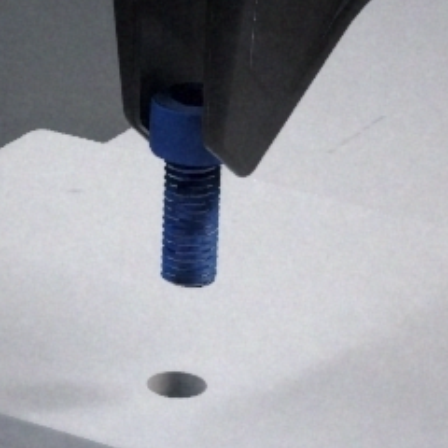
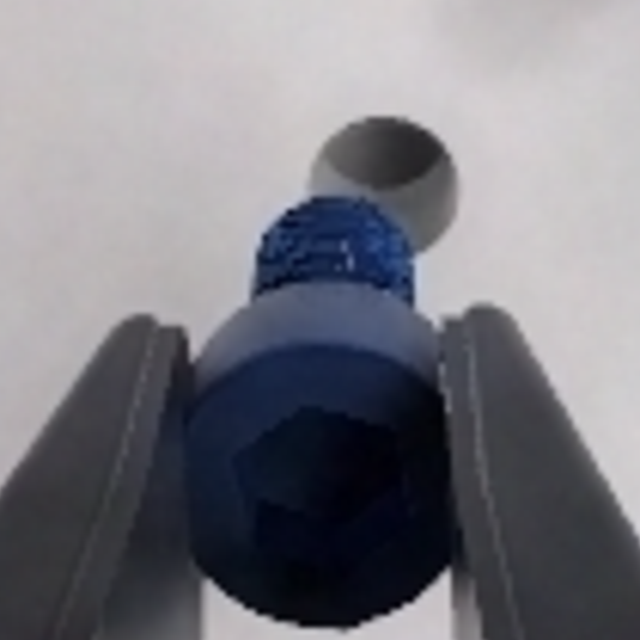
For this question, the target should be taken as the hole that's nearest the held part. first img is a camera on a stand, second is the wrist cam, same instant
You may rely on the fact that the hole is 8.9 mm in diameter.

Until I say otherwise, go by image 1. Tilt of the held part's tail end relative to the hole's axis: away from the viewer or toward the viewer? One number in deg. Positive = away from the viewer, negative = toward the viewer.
-1
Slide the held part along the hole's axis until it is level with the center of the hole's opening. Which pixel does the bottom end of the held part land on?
(182, 394)
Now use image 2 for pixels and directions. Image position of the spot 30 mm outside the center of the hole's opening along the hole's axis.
(388, 388)
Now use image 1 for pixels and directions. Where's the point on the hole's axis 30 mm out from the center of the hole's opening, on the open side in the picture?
(186, 200)
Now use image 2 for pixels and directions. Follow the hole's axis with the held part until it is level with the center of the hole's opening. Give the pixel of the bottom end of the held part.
(337, 154)
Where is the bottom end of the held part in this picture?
(333, 267)
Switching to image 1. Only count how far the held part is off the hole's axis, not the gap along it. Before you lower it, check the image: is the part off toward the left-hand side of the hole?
No
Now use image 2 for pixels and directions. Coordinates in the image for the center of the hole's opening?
(383, 190)
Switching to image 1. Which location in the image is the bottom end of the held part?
(188, 277)
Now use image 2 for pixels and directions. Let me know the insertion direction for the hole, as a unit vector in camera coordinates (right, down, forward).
[-0.02, -0.23, 0.97]
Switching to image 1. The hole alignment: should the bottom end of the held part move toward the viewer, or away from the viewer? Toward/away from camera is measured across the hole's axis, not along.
Away
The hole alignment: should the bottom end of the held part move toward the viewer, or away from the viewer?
Away
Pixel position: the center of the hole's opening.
(176, 384)
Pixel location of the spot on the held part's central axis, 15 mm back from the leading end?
(193, 183)
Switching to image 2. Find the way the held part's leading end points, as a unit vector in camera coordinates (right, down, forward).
[-0.01, -0.22, 0.98]
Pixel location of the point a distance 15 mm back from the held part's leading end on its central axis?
(326, 374)
